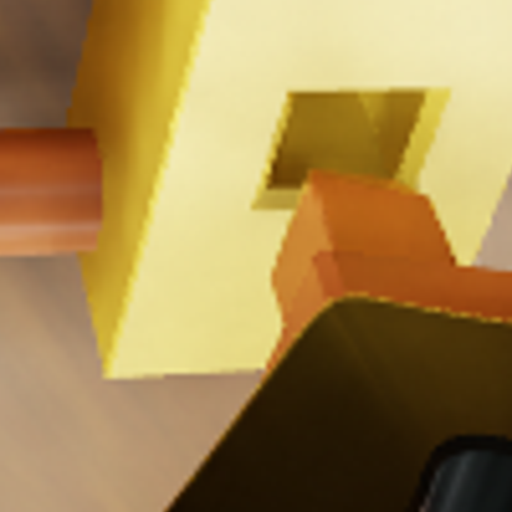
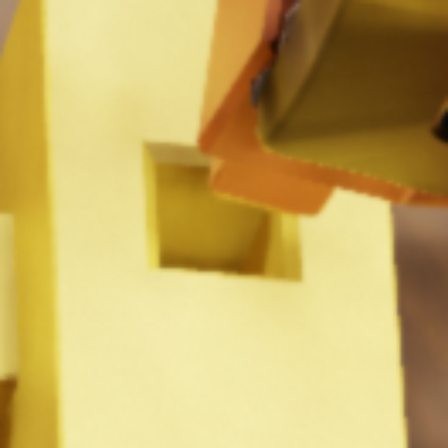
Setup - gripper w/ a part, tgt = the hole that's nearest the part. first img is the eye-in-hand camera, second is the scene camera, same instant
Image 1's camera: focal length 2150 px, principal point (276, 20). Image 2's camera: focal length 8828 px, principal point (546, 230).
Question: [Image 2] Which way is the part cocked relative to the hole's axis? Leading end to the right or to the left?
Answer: left
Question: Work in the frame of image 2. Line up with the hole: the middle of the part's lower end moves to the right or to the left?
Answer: left
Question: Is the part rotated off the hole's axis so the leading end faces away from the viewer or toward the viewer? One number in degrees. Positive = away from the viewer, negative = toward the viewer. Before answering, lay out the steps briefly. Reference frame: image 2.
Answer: If it were straight, the part would be seen about 37° from end-on
It's seen about 31° from end-on
Its back end leans 37 - 31 = 6° toward the viewer, so its leading end points away from the viewer
Final answer: +6
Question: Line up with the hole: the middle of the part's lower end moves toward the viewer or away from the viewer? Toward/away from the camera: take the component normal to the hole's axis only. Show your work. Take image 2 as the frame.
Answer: Image 2: leading end at (259, 171), hole at (222, 212)
Image 1: leading end at (338, 208), hole at (350, 150)
Let g be the gap along the axis, d the offset away from image 2's camera, and s the offset to the right in image 2
s ≈ 1.3 mm
In image 2 it looks 3.5 mm out along the axis: 0.6 g + 0.8 d = 3.5
In image 1 it looks -1.9 mm across the axis (right is positive): -0.73 d - 0.68 s = -1.9
Solving: g = 4.0 mm, d = 1.4 mm
Final answer: toward
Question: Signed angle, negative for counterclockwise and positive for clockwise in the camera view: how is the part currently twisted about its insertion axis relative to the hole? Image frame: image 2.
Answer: 8°
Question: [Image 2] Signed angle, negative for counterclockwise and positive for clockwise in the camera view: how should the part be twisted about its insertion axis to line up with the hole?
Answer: -8°
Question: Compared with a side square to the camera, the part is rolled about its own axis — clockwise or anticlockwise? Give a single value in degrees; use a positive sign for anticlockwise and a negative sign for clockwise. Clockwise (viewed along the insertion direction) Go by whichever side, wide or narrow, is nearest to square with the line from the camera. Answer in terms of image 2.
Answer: +22
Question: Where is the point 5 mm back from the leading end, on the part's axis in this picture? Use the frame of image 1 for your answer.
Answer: (358, 261)
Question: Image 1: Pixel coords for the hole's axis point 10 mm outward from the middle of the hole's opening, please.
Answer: (394, 272)
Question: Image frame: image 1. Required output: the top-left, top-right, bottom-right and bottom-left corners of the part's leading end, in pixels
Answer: (305, 157), (408, 171), (370, 256), (269, 244)
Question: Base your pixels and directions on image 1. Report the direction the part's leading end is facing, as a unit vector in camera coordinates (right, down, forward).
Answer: [-0.21, -0.56, 0.80]
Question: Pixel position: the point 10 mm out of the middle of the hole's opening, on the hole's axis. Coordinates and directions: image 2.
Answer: (253, 128)
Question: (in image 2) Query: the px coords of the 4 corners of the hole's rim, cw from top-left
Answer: (150, 148), (287, 160), (294, 276), (156, 264)
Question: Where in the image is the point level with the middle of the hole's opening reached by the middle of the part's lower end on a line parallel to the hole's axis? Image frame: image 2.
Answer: (246, 205)
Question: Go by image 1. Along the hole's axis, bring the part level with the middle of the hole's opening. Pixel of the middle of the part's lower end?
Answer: (321, 159)
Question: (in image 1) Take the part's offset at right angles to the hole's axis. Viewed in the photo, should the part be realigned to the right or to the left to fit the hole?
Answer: Right
